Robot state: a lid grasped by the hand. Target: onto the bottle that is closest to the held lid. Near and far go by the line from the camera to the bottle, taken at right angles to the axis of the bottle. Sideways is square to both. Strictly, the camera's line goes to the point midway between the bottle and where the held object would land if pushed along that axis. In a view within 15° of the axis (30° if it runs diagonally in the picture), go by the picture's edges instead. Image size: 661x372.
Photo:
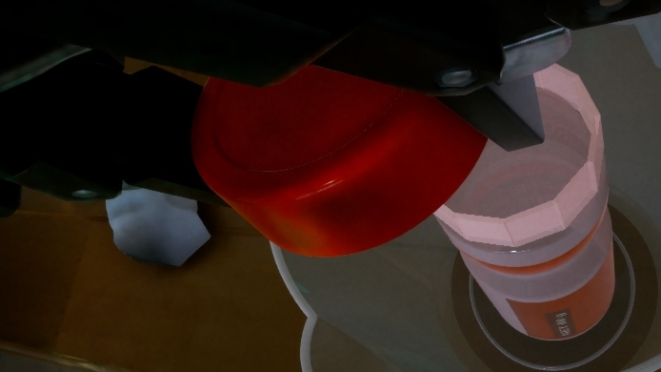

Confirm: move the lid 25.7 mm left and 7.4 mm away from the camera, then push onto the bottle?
No. That move goes the wrong way. Tilt the lid's top 3° right and 10° toward the camera, pivoting on its bottom. Shift the lid 25.7 mm right and 7.4 mm away from the camera. Then slide it straight on.
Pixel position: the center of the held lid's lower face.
(361, 132)
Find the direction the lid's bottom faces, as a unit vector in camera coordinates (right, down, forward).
[0.47, 0.55, 0.69]
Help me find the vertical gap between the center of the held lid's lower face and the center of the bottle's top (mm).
36.7 mm
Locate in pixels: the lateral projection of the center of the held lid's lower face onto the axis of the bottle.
(460, 42)
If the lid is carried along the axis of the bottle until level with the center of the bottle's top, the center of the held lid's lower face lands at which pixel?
(416, 205)
